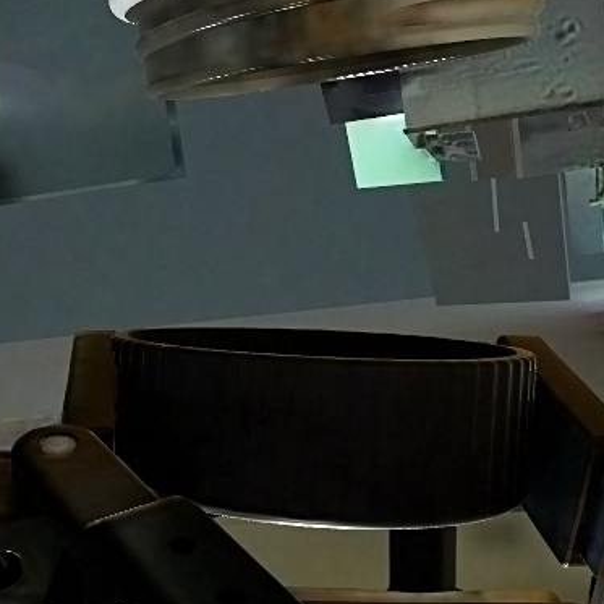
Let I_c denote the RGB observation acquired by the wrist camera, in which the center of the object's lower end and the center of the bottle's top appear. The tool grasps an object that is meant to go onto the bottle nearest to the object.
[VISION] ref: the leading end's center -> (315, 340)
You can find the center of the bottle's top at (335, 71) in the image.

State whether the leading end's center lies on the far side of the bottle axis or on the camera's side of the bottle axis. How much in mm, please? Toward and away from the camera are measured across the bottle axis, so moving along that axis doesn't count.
Can't tell exactly from this view: probably between 7 mm to the camera's side and 10 mm to the far side. I'd look again from closer, or from another side.
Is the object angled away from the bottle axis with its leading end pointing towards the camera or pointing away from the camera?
Away
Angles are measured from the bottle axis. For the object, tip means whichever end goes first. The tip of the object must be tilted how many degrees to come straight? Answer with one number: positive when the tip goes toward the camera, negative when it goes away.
+8°
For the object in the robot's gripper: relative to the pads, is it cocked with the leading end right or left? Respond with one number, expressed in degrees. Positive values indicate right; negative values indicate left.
+1
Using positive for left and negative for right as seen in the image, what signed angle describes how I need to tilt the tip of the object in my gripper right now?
9°
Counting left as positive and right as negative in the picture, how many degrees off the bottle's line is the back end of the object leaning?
9°
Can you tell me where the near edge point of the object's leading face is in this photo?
(317, 358)
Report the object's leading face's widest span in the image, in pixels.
427 px
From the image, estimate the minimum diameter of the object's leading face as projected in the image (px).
30 px
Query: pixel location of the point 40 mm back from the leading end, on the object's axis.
(304, 577)
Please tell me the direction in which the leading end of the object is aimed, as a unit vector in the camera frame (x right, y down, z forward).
[0.03, -1.00, -0.06]
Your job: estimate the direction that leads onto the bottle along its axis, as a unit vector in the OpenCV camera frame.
[-0.14, -0.97, -0.18]
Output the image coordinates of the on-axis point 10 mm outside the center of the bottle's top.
(342, 138)
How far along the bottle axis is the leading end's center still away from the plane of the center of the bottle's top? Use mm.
42 mm
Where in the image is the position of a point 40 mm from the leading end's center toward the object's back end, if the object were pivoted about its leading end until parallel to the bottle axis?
(341, 565)
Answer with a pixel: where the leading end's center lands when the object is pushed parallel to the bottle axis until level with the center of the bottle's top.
(286, 80)
